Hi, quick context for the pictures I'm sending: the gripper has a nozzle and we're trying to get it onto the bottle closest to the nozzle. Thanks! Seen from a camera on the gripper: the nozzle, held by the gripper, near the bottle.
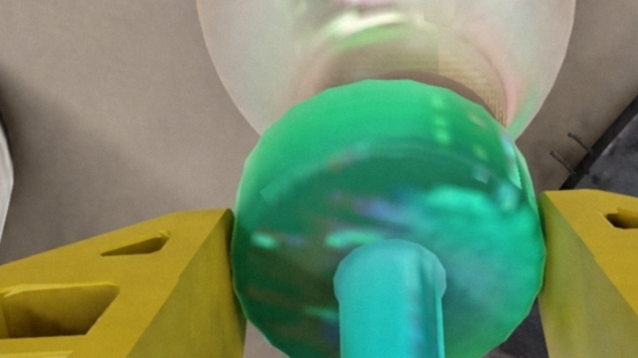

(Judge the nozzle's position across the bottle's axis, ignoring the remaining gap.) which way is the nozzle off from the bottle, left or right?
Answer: left
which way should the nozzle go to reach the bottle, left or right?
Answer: right
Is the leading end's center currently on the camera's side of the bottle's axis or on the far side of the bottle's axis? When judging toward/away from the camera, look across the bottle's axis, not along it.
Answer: camera's side
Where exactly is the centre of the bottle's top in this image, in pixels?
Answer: (405, 155)
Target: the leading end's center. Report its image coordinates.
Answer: (384, 202)
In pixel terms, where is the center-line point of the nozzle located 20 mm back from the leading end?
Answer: (393, 336)
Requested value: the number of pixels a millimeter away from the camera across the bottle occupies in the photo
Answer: 6.7
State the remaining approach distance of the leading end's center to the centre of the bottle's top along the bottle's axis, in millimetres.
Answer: 12.4 mm
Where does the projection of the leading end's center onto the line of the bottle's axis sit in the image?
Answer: (412, 219)
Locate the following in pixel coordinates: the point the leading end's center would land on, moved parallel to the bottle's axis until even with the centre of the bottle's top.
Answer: (379, 139)
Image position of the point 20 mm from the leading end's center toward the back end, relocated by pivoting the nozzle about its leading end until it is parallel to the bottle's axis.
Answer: (394, 337)
